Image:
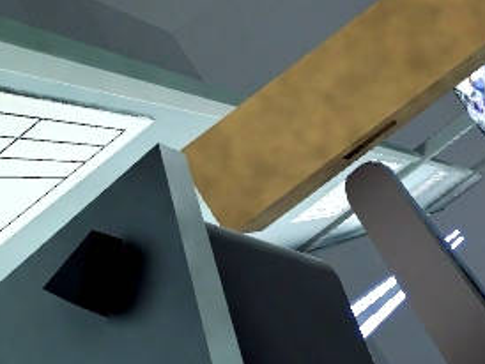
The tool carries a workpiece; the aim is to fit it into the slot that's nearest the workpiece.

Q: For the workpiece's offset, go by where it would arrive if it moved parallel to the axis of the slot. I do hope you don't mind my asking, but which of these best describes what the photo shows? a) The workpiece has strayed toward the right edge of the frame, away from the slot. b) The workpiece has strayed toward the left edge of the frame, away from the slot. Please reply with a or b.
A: b
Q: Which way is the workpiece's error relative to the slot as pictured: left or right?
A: Left
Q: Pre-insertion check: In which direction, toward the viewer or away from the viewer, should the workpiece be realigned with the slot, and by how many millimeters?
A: Toward the viewer, 2.7 mm
